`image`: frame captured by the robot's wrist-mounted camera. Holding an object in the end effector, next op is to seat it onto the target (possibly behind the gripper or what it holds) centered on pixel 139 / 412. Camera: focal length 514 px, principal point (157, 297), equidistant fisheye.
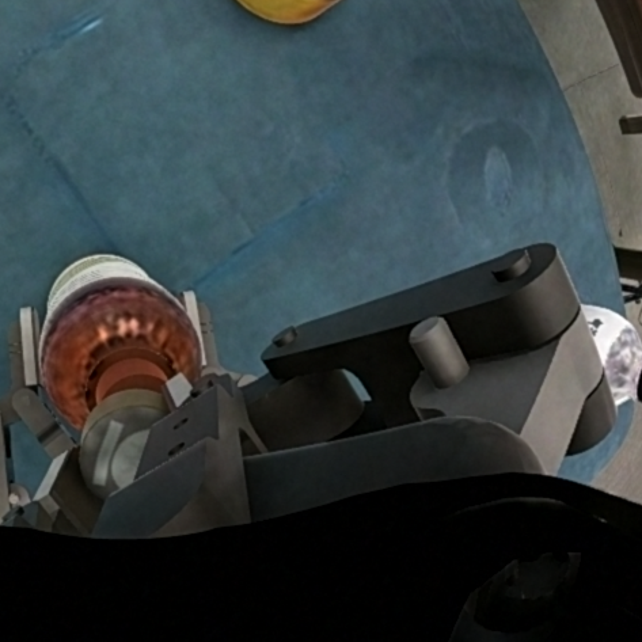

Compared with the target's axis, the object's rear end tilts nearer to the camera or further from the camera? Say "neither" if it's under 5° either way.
nearer
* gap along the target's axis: 15 mm
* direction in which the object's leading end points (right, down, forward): [-0.05, -0.02, 1.00]
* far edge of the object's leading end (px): (152, 490)
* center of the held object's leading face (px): (137, 442)
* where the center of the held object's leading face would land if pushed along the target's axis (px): (130, 420)
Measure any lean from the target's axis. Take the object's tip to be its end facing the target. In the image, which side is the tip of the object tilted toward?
Right
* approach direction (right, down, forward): [-0.17, -0.17, 0.97]
